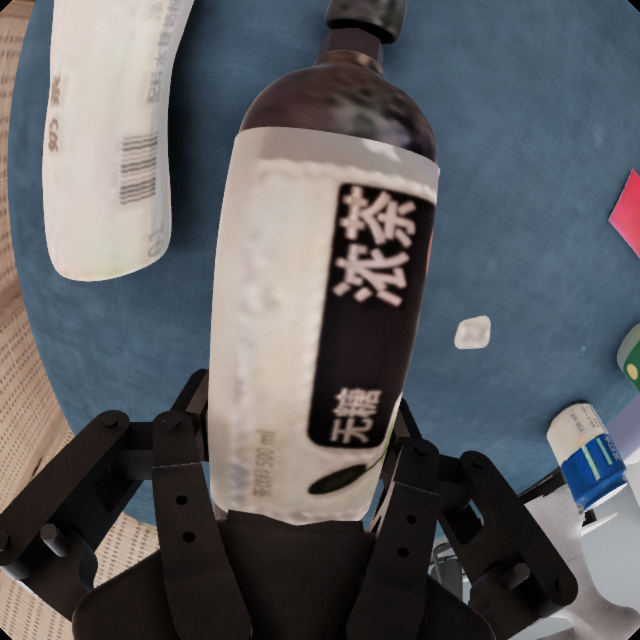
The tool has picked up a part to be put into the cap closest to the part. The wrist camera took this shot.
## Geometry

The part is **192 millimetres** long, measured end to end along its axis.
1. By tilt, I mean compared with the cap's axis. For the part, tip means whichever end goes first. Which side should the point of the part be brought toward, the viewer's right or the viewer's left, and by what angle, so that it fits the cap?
The viewer's right, 5°
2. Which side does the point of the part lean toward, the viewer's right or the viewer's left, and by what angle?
The viewer's left, 5°
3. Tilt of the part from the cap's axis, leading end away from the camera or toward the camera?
Away
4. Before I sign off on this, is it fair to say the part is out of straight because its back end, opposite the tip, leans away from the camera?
No
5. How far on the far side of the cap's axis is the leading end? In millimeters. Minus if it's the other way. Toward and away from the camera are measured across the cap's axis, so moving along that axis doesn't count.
0.1
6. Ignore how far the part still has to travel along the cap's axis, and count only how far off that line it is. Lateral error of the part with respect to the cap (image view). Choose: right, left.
Left
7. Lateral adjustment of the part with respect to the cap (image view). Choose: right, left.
Right
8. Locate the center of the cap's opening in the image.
(361,31)
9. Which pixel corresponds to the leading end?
(352,46)
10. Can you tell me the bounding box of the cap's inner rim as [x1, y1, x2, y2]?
[328, 18, 394, 43]
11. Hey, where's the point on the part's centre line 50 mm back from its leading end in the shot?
(334,161)
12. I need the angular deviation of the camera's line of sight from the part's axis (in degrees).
50 degrees
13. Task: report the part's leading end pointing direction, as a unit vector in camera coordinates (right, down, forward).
[0.14, -0.97, -0.20]
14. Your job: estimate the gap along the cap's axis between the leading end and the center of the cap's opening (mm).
7.3 mm
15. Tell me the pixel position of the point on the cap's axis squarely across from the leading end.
(356,47)
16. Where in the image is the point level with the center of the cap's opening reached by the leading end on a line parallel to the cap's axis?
(357,30)
